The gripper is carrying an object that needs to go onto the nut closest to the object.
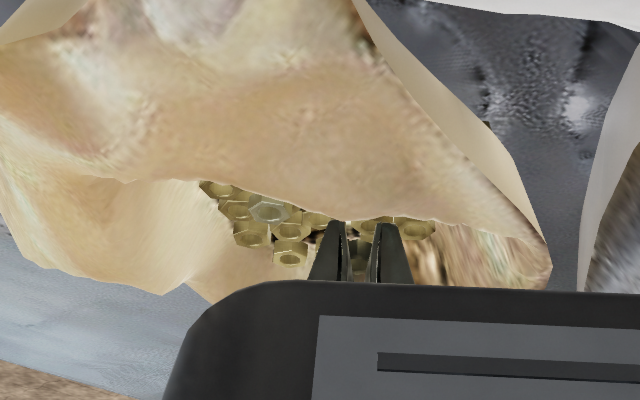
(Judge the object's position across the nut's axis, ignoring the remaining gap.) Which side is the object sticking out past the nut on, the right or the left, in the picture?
right
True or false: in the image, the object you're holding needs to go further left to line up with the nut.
True
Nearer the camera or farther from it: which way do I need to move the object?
Farther from it.
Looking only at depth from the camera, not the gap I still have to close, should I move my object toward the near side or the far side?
Toward the far side.
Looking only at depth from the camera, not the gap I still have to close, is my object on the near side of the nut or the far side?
It's on the near side.
